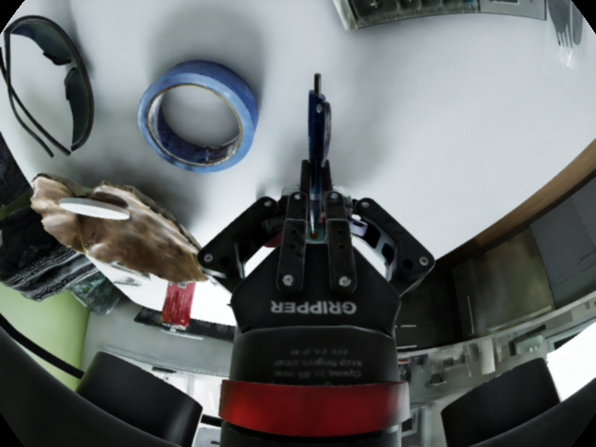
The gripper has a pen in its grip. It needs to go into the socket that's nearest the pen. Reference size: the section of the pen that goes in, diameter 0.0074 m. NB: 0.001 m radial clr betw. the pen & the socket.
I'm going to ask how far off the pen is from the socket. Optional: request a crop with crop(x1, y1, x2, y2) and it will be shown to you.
crop(270, 180, 370, 280)
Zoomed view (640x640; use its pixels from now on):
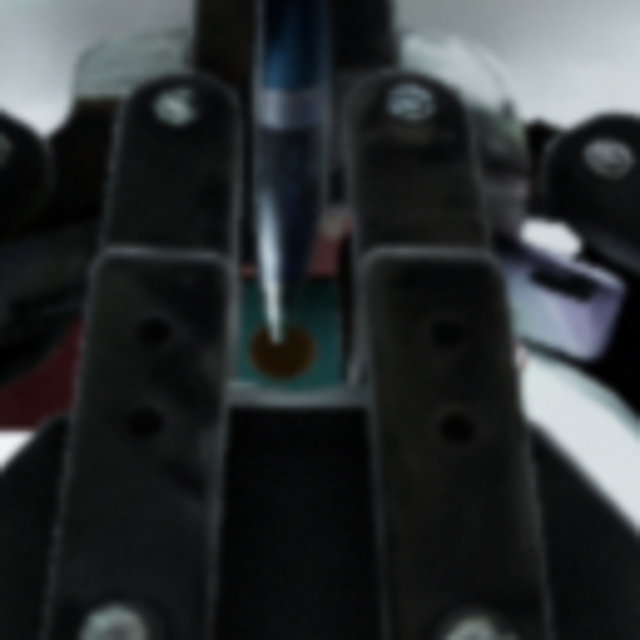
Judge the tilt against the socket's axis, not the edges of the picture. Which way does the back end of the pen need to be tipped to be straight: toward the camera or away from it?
The back end needs to be tipped toward the camera.
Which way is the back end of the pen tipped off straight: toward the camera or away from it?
The back end is tipped away from the camera.
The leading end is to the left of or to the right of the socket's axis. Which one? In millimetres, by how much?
Left, 0.5 mm
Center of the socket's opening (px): [281, 349]
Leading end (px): [279, 334]
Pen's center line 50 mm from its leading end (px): [288, 69]
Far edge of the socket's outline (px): [283, 322]
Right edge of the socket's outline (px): [313, 351]
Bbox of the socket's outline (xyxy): [249, 322, 313, 377]
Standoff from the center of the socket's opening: 4.7 mm
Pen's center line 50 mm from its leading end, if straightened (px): [291, 117]
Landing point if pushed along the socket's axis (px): [278, 350]
